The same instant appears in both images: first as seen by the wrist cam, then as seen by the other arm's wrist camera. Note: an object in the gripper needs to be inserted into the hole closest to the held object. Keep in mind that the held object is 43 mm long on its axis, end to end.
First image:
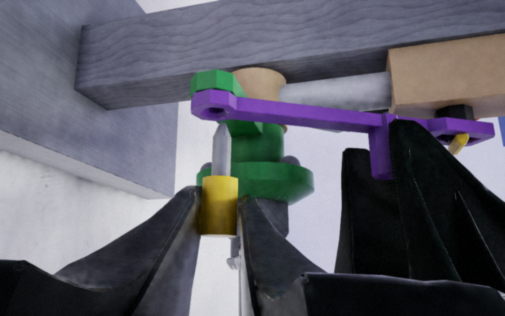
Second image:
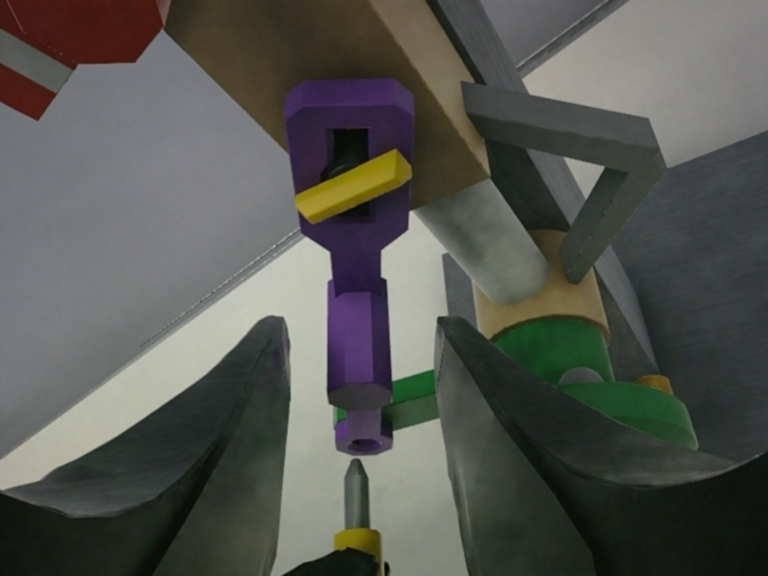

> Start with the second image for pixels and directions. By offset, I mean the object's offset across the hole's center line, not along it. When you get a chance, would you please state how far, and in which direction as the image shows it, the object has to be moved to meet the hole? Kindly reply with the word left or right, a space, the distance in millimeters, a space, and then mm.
right 3 mm

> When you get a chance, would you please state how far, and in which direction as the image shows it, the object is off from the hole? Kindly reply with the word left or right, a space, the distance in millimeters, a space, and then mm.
left 3 mm

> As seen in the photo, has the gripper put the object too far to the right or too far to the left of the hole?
It has put it too far to the left.

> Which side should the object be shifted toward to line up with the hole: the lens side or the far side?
the far side

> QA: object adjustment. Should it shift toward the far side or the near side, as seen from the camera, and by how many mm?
Far side, 3 mm

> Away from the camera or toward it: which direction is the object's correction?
Away from the camera.
